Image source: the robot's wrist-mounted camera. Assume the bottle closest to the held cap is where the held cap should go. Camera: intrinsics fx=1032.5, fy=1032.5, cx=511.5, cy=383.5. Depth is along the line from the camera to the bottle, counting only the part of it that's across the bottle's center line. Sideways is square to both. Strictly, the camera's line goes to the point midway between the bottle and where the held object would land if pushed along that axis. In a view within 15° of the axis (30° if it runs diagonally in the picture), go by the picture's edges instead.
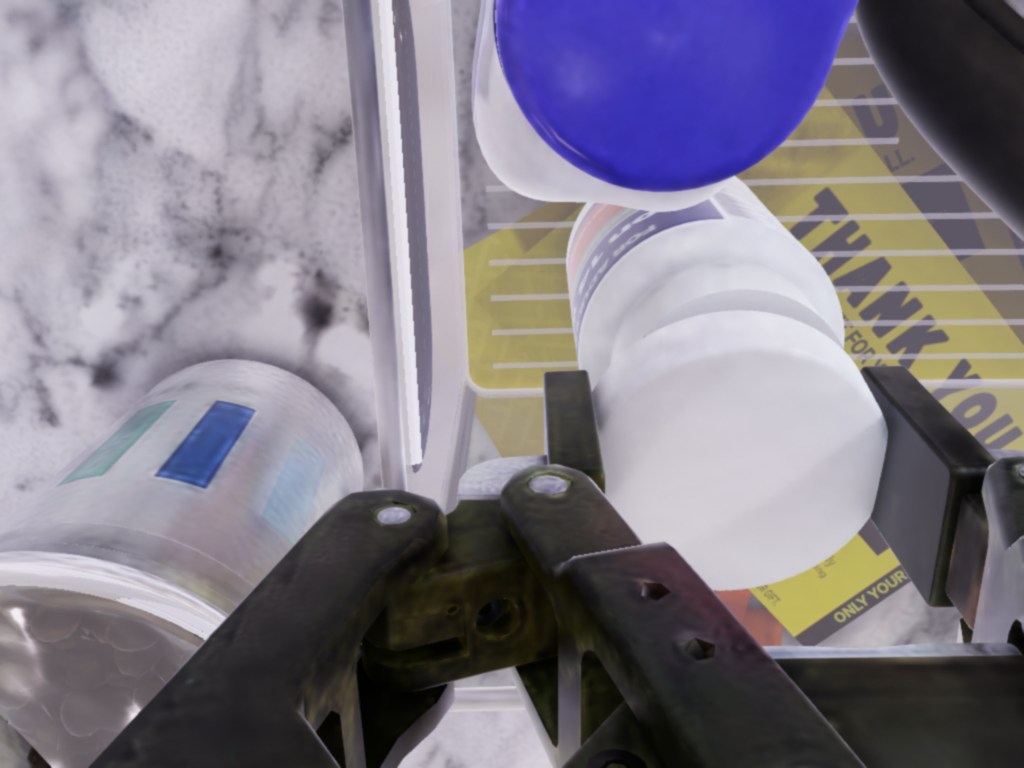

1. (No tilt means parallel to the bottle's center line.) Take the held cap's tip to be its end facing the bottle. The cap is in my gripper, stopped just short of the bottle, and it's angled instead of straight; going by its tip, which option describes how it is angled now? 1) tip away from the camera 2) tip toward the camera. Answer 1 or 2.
2
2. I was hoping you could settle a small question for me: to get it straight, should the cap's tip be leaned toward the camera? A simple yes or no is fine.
No
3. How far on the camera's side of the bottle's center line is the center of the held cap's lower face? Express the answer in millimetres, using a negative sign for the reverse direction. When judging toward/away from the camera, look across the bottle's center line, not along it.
2.6
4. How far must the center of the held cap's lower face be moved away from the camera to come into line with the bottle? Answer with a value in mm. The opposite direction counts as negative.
2.6
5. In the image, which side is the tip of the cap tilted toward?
Right
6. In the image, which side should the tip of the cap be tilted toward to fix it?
Left
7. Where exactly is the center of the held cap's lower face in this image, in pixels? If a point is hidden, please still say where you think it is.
[723, 438]
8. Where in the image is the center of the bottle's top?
[735, 400]
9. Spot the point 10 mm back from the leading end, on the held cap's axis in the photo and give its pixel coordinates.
[734, 475]
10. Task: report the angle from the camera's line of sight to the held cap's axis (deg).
36°
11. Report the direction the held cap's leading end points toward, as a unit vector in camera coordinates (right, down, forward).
[0.01, -0.53, 0.85]
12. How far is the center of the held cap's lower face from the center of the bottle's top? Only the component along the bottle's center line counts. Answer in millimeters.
16.1 mm
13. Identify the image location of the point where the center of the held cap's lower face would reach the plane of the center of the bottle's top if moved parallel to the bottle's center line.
[707, 397]
